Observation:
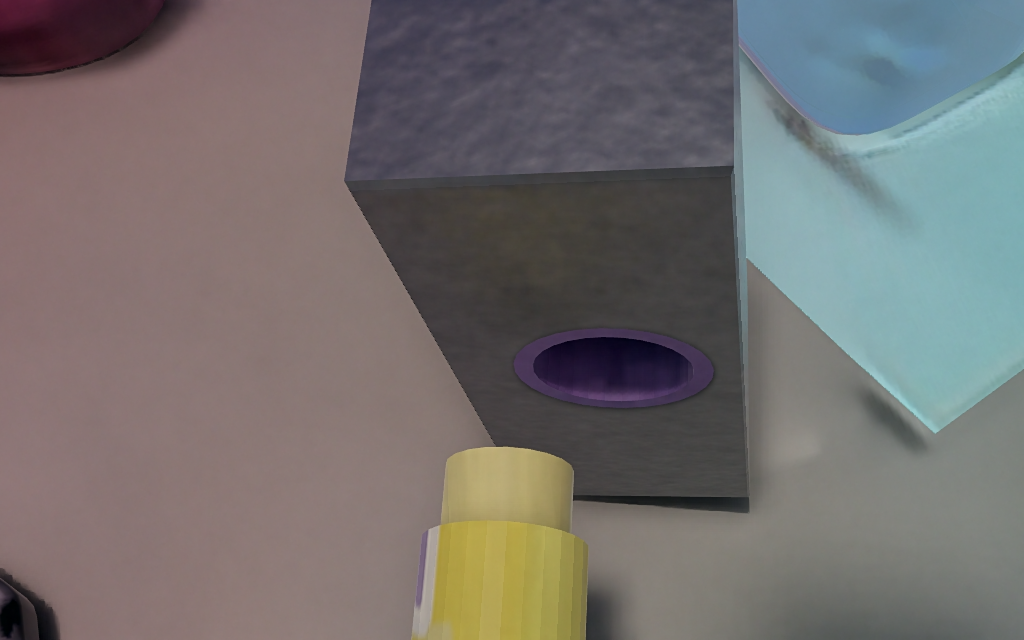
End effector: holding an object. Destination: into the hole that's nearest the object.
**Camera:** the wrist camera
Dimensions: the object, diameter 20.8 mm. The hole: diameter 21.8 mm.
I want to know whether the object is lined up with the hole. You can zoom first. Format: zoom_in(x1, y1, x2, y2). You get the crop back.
zoom_in(320, 100, 860, 640)
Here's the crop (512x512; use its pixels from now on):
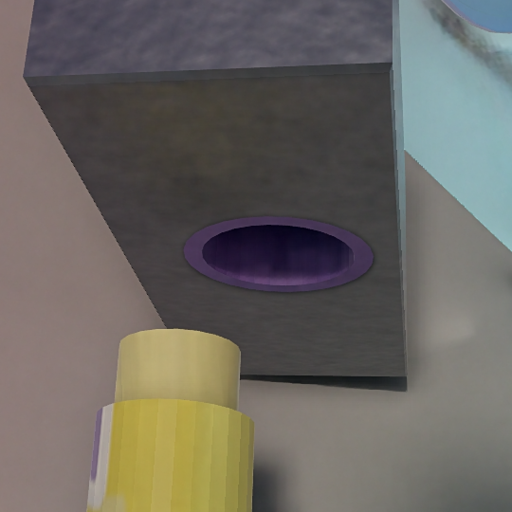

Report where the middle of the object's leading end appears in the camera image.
(179, 349)

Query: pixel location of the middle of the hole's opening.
(277, 256)

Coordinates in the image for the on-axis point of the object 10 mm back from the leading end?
(175, 422)

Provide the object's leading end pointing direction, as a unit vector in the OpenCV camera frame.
[0.06, -0.90, 0.43]

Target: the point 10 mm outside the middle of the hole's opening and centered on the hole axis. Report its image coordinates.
(275, 322)

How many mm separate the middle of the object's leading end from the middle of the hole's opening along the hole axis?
16 mm

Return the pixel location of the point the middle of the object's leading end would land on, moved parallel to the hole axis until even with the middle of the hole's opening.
(188, 239)

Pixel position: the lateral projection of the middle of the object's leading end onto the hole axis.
(273, 365)

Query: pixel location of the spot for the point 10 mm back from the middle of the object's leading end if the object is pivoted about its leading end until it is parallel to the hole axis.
(174, 422)

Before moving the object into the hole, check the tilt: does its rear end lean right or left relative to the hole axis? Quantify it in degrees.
1° right

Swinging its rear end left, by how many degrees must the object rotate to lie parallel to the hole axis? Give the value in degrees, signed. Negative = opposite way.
1

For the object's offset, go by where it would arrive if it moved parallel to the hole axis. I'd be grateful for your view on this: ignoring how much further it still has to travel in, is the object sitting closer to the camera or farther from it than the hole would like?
closer

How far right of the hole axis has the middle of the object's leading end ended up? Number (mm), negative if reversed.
-13

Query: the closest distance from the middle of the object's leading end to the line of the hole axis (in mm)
13
